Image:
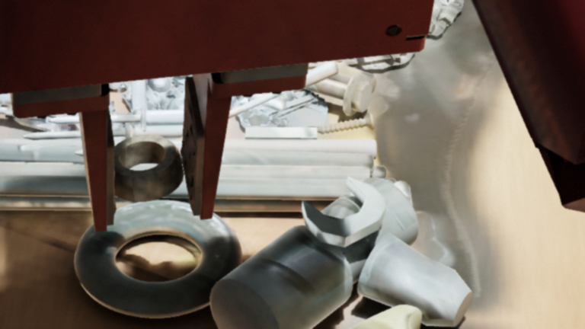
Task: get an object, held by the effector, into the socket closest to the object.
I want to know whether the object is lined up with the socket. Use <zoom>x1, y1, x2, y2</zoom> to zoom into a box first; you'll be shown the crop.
<zoom>0, 79, 250, 329</zoom>
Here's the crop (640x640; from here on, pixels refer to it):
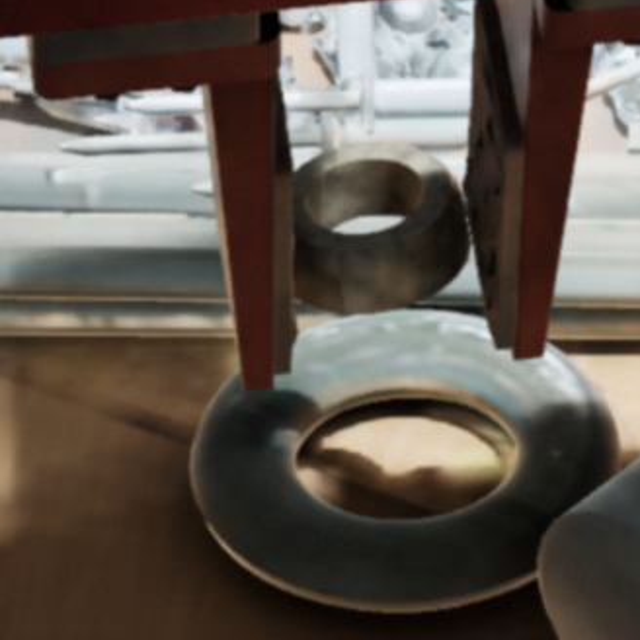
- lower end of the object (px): x=373, y=252
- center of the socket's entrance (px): x=404, y=427
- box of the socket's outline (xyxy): [266, 340, 540, 518]
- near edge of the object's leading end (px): x=376, y=313
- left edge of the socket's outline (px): x=265, y=435
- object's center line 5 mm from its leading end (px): x=367, y=218
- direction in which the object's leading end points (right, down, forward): [0.09, 0.78, 0.62]
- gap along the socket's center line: 32.6 mm
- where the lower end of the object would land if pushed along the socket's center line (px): x=385, y=464
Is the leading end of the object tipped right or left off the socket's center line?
right
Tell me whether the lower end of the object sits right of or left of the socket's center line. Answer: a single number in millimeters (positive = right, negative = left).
-2.6
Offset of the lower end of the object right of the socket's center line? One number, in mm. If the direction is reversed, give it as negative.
-2.6
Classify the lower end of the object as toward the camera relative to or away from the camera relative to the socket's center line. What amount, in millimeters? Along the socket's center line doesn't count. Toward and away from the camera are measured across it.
toward, 6.6 mm
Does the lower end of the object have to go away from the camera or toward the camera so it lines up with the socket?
away
